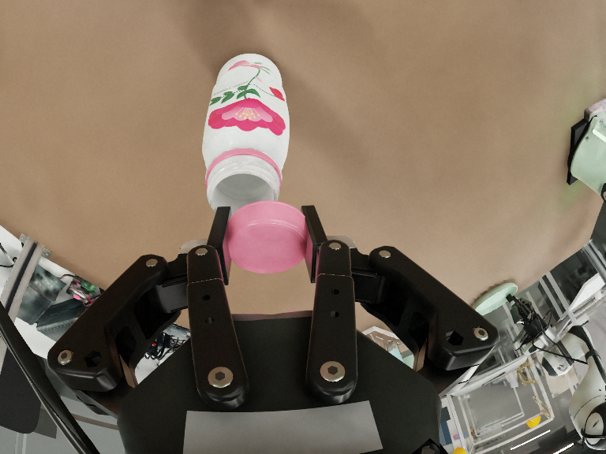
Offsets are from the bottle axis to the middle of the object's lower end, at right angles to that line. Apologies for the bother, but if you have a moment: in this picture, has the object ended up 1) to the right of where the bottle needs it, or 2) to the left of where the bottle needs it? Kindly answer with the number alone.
1
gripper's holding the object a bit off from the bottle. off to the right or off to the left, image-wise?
to the right
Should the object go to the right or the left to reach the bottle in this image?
The left
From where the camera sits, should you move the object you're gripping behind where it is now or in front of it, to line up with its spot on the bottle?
In front
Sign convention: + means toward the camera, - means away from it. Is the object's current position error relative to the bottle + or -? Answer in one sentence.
The error is -.
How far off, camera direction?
10.8 mm too far from the camera.
